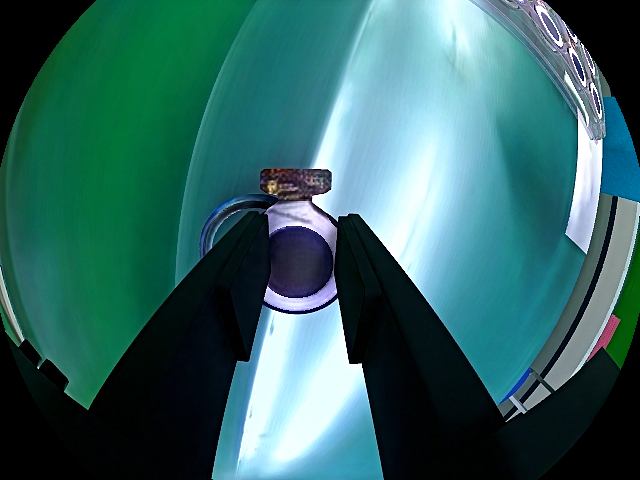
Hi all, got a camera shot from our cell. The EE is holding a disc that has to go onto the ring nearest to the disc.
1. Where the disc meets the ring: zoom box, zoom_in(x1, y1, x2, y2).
zoom_in(140, 50, 480, 390)
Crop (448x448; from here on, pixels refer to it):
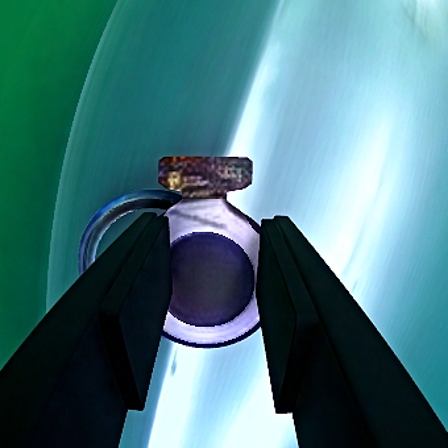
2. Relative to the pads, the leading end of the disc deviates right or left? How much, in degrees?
Unclear from this view: probably between 23 degrees left and 9 degrees right. I'd look again from closer, or from another side.
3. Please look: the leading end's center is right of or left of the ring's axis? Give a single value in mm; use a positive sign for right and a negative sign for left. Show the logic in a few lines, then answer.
Leading end at [204, 255], ring at [151, 272]
Gap along the axis ≈ 5.2 mm
Pushed straight on, it lands at [204, 250]
Its miss has a component of 47.0 px right
Scale that way ≈ 3.33 px/mm
Offset = 47.0 / 3.33 = 14.1 mm
So: 14.1
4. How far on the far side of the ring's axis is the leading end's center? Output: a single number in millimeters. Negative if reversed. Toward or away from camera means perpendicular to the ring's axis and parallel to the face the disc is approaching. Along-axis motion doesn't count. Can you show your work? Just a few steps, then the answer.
Leading end at [204, 255], ring at [151, 272]
Gap along the axis ≈ 5.2 mm
Pushed straight on, it lands at [204, 250]
Its miss has a component of 33.2 px closer to the camera
Scale that way ≈ 3.18 px/mm
Offset = 33.2 / 3.18 = 10.4 mm
So: -10.4
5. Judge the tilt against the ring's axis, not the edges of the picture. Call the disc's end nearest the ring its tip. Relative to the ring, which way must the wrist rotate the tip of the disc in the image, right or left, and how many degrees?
Left, 5 degrees
